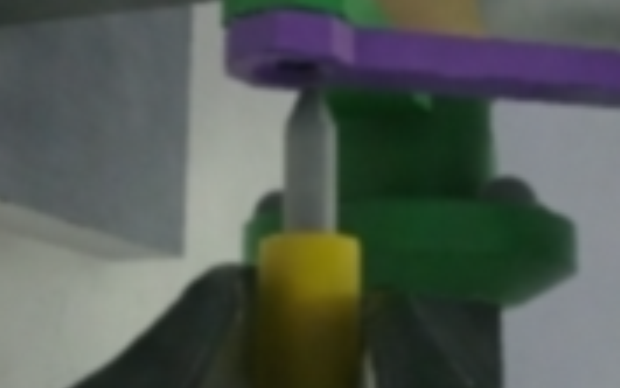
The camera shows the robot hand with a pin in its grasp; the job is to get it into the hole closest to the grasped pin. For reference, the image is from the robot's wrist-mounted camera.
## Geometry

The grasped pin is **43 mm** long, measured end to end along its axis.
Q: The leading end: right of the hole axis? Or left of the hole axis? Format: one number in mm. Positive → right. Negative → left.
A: 2.8

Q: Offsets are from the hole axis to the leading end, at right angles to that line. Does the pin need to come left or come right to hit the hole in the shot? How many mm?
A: Left, 2.8 mm

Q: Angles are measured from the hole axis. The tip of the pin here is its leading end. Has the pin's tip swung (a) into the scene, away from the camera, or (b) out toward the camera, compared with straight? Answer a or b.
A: a

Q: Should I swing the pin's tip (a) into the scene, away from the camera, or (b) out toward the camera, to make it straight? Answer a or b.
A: b
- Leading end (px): [310, 89]
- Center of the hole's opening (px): [291, 72]
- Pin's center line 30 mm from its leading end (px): [309, 302]
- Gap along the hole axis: 2.2 mm
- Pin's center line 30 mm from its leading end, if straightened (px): [307, 305]
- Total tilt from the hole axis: 5°
